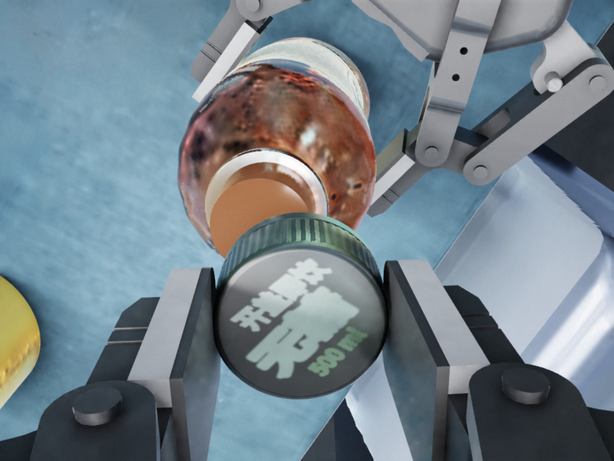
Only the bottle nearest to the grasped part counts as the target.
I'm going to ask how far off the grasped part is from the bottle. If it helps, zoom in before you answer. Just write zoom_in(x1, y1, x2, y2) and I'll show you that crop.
zoom_in(150, 50, 490, 390)
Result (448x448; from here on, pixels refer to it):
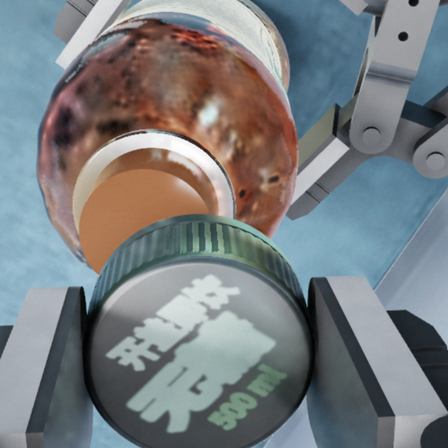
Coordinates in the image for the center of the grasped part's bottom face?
(197, 313)
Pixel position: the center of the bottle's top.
(146, 234)
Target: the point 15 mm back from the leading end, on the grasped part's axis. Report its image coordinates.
(202, 362)
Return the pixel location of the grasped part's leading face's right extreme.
(300, 324)
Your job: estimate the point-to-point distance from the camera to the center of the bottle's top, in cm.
15.7 cm
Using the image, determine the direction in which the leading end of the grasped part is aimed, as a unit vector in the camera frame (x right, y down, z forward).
[-0.05, -0.34, 0.94]
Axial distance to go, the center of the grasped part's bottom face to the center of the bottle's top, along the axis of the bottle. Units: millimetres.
35.7 mm
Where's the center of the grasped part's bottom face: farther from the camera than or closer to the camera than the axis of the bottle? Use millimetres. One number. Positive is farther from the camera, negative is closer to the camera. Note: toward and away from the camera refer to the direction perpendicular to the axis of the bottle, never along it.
-2.7
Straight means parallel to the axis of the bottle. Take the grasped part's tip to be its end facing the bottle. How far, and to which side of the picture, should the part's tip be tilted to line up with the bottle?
4° to the right
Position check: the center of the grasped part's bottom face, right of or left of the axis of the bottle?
right
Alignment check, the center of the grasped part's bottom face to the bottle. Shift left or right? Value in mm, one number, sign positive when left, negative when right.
10.0
